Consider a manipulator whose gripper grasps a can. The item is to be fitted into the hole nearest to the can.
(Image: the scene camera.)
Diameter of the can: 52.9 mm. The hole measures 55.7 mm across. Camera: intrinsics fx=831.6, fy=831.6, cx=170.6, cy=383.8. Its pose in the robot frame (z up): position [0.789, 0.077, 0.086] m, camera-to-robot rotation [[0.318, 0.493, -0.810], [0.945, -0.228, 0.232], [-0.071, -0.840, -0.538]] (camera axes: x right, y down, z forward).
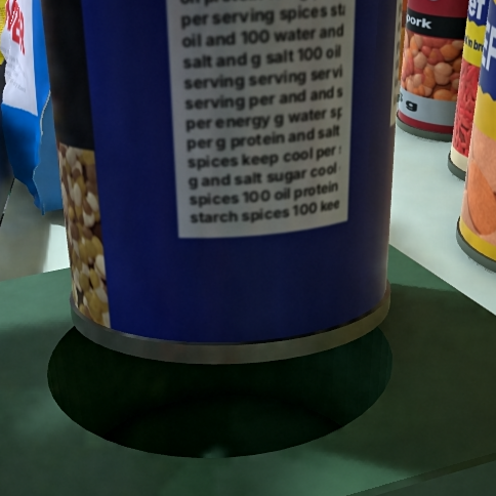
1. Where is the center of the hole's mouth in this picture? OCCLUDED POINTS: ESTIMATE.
[217, 353]
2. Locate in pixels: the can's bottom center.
[228, 300]
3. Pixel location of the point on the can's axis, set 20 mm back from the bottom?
[224, 181]
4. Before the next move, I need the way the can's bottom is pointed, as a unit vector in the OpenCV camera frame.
[0.06, 0.90, 0.42]
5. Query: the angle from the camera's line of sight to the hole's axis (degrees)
59
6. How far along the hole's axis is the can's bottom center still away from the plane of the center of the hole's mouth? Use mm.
5.2 mm
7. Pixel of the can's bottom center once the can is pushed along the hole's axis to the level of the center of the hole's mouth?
[229, 327]
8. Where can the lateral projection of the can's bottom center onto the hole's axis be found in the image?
[215, 325]
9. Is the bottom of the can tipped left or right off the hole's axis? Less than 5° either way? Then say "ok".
ok
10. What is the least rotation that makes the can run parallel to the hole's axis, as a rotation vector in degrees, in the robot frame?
[3, 7, 0]
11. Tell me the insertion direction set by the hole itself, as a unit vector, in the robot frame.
[0.00, 0.00, -1.00]
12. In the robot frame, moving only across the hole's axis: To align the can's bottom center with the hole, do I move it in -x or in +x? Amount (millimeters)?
7.2 mm +x
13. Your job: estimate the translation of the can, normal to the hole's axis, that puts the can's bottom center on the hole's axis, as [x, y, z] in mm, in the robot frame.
[7.2, -5.0, 0.0]
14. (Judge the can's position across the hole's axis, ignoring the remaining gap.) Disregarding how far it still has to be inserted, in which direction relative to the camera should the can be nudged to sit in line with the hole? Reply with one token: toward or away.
toward
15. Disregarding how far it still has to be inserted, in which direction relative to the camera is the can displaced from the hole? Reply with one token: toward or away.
away
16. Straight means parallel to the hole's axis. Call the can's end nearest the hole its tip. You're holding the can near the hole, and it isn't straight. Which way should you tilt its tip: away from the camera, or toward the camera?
away
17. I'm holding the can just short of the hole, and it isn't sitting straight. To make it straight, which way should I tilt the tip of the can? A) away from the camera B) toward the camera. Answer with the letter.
A
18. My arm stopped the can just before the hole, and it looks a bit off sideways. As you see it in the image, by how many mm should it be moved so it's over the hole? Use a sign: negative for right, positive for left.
+2.2 mm
